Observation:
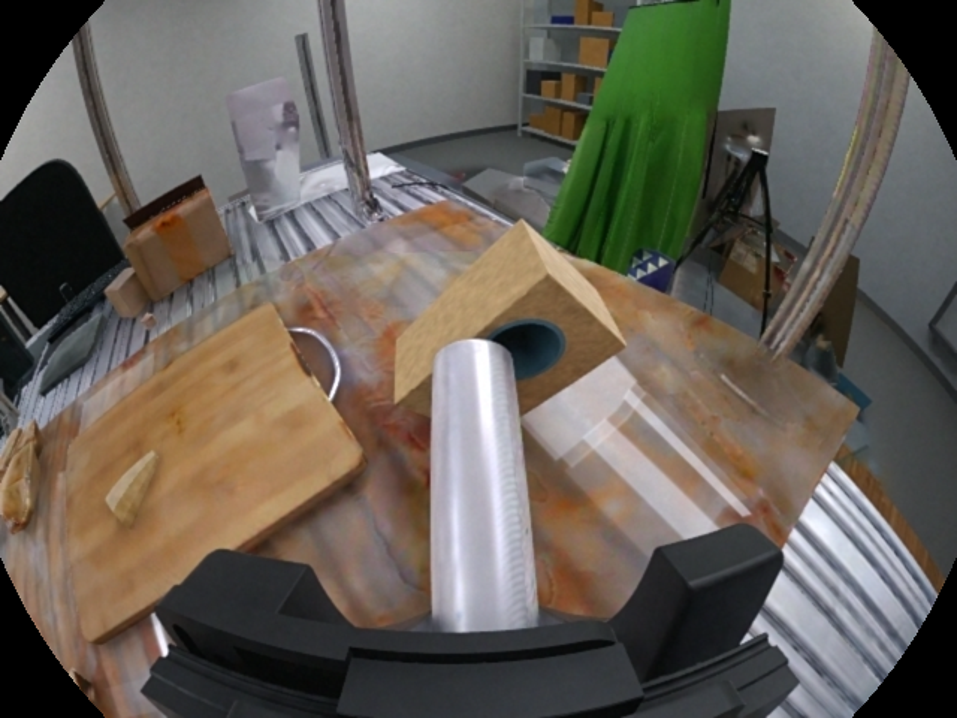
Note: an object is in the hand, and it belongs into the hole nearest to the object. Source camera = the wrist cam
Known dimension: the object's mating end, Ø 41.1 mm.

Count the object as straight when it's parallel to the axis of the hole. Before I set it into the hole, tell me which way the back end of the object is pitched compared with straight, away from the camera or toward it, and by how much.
Away from the camera by 5°

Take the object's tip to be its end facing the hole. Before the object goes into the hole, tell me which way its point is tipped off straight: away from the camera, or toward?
Toward

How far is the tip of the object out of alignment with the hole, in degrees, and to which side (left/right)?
6 degrees, right

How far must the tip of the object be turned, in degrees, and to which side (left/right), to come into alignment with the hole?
6 degrees, left

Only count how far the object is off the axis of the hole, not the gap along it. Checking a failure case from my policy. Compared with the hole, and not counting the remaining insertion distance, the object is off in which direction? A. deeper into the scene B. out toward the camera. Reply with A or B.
B

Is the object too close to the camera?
Yes.

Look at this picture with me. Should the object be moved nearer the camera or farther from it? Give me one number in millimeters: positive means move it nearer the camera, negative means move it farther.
-5.2 mm

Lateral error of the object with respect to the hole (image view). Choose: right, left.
Left
